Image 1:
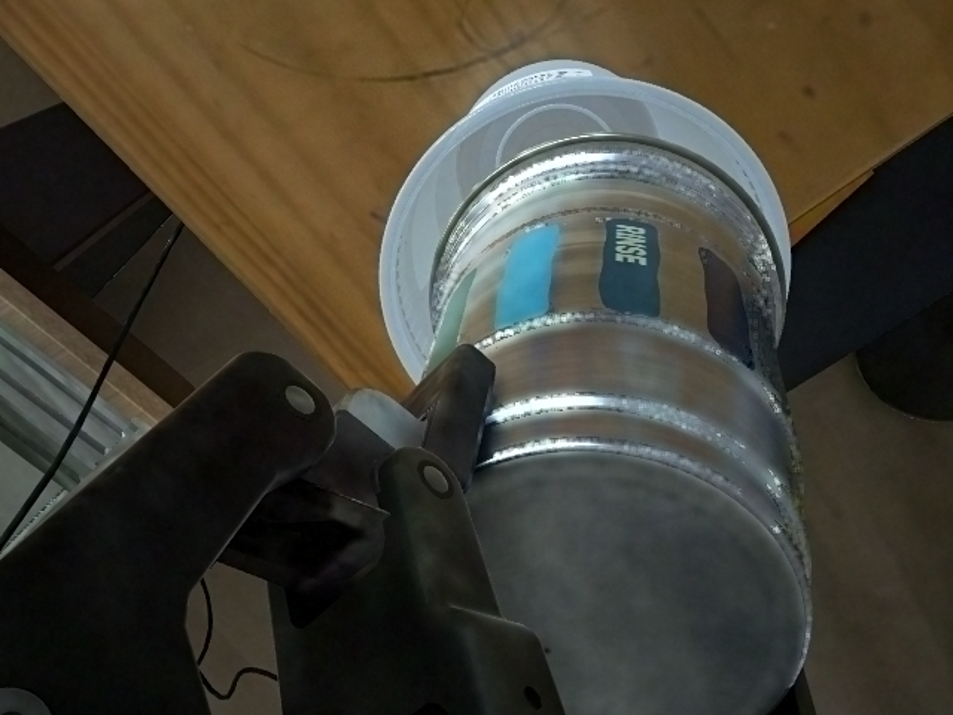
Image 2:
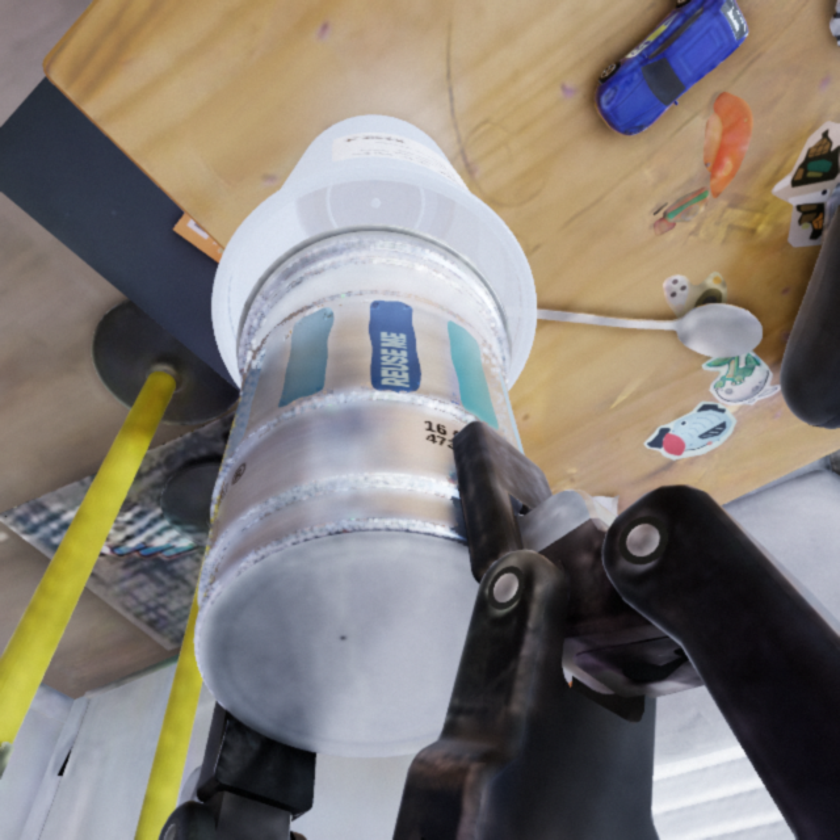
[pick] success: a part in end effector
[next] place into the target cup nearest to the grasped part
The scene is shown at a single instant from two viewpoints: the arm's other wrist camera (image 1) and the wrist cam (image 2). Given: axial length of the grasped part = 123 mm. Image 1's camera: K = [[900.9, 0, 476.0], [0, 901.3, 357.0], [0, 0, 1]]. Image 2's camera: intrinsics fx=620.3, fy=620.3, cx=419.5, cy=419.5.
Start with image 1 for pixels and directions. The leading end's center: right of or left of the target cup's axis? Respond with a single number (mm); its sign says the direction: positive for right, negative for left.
4.1
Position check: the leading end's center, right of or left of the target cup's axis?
Right
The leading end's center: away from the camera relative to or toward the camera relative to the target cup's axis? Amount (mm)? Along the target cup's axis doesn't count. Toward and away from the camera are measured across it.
Away, 1.6 mm
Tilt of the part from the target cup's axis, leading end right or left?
Right
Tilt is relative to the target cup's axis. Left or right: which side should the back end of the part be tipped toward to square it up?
Right
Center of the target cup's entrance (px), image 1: (582, 289)
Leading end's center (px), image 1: (602, 307)
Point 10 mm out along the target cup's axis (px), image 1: (585, 303)
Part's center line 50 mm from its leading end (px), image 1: (598, 396)
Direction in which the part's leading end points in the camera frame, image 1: [0.14, -0.45, 0.88]
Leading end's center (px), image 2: (376, 360)
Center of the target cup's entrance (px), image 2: (377, 332)
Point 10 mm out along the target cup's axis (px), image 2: (377, 347)
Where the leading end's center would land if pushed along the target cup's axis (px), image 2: (376, 343)
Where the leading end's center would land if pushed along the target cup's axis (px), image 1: (598, 291)
